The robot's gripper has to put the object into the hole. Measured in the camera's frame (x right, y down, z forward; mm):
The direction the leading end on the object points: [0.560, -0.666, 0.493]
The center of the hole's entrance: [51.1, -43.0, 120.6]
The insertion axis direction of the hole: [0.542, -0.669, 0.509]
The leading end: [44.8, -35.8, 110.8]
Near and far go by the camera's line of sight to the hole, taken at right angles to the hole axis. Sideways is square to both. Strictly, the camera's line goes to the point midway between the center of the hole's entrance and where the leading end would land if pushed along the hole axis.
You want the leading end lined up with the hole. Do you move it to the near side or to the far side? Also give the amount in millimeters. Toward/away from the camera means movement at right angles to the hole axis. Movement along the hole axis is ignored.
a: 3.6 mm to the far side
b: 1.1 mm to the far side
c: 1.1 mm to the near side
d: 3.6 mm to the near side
a
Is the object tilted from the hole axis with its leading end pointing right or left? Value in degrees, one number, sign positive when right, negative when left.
1
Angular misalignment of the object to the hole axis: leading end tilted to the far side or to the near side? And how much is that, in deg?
1° to the near side
